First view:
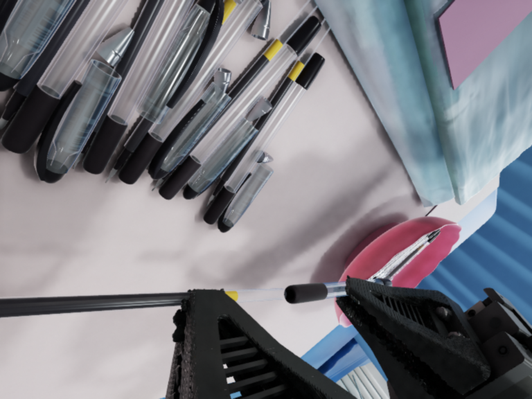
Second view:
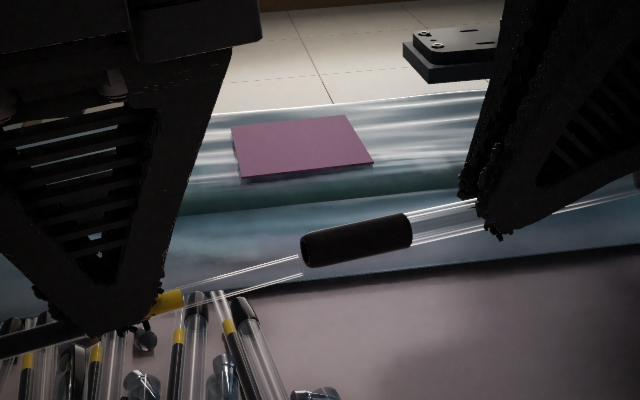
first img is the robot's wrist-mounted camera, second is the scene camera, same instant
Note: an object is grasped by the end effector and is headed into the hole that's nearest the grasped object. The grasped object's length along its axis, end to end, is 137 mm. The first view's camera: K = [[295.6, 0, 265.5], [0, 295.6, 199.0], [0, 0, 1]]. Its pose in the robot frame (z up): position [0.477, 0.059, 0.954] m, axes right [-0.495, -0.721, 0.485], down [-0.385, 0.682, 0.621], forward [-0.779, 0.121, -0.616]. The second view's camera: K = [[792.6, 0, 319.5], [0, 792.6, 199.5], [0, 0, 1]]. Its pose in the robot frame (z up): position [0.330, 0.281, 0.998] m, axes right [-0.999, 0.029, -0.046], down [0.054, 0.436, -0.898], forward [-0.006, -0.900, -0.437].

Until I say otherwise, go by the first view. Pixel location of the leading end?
[282, 293]
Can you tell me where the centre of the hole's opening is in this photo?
[289, 294]
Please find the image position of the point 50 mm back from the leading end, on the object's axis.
[197, 298]
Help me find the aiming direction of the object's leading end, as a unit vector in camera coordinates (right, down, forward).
[0.73, 0.18, 0.66]
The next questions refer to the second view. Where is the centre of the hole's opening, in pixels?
[305, 251]
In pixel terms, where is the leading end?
[300, 265]
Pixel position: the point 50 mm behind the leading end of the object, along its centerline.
[104, 319]
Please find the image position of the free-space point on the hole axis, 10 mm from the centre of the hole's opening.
[268, 261]
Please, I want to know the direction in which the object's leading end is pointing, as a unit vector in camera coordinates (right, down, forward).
[0.93, -0.24, 0.27]
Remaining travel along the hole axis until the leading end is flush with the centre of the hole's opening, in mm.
2.4 mm
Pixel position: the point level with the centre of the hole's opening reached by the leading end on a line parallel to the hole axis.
[308, 262]
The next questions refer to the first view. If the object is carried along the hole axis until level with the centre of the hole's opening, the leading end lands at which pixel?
[285, 293]
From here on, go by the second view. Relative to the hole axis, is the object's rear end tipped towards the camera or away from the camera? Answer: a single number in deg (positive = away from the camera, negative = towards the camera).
0
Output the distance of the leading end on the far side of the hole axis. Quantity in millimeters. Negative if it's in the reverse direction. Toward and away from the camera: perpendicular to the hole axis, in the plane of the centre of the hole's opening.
-0.5
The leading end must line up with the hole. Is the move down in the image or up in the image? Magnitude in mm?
Up, 2.9 mm
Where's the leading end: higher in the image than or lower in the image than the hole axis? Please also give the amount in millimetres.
Lower, 2.9 mm
